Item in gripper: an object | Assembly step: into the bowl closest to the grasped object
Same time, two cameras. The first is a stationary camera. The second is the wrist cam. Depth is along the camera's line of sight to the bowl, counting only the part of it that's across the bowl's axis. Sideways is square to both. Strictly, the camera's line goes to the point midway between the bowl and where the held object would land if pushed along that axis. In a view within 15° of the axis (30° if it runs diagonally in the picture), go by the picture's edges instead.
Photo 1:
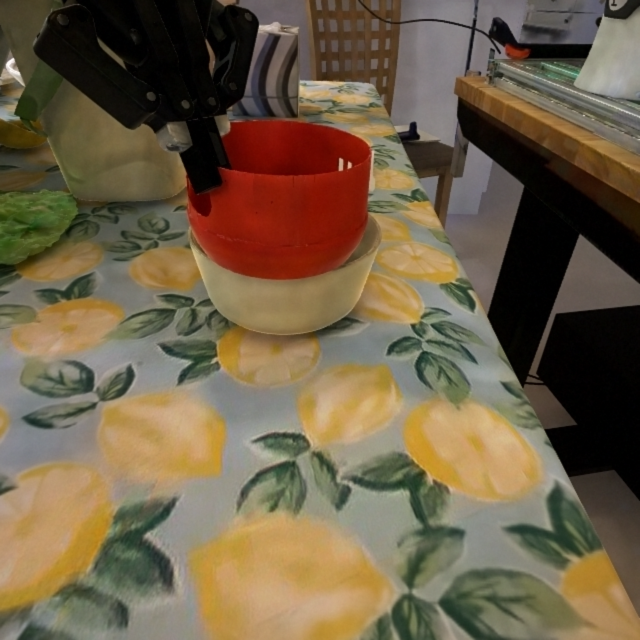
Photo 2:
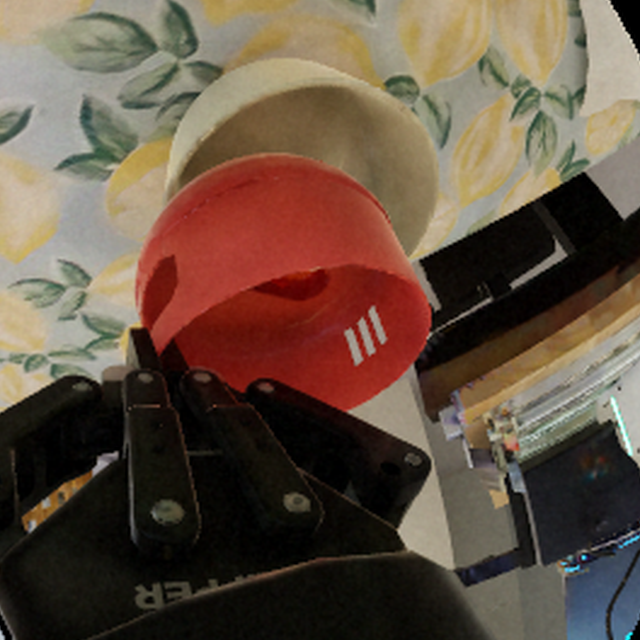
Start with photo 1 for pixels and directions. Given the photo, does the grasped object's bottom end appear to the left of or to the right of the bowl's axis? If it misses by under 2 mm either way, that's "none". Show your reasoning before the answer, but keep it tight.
Leading end at (278, 242), bowl at (286, 227)
Gap along the axis ≈ 2.0 mm
Pushed straight in, it lands at (278, 244)
Its miss has a component of 7.4 px left
Scale that way ≈ 1.36 px/mm
Offset = 7.4 / 1.36 = 5.4 mm
Answer: left
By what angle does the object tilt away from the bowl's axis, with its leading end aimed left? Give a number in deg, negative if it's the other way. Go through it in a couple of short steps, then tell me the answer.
Leading end at (278, 242)
50 mm back along its center line: (278, 173)
If it were straight, that would be at (277, 173)
The difference has a component of 1.0 px right
At about 1.52 px/mm, that's 1.0 / 1.52 = 0.7 mm
Its tail end leans asin(0.7 / 50) = 1° that way, so its leading end points left
Answer: 1
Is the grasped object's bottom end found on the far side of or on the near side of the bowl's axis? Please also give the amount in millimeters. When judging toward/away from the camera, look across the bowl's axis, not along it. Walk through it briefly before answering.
Photo 1: leading end at (278, 242), bowl at (286, 227)
Photo 2: leading end at (257, 247), bowl at (311, 223)
Let g be the gap along the axis, d the offset away from photo 1's camera, and s the offset to the right in photo 1
s ≈ -5.5 mm
In photo 1 it looks -10.3 mm out along the axis: 0.91 g + 0.42 d = -10.3
In photo 2 it looks -29.2 mm across the axis (right is positive): 1.0 d + 0.05 s = -29.2
Solving: g = 2.0 mm, d = -28.9 mm
Answer: near side, 28.9 mm
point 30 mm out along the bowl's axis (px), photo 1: (285, 189)
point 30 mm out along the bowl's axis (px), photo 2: (332, 269)
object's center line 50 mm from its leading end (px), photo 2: (284, 333)
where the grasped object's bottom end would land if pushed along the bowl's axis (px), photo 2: (256, 244)
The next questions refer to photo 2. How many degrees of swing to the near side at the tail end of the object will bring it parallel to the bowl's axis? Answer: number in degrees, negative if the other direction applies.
1
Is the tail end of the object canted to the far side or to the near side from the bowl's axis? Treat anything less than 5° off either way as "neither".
neither
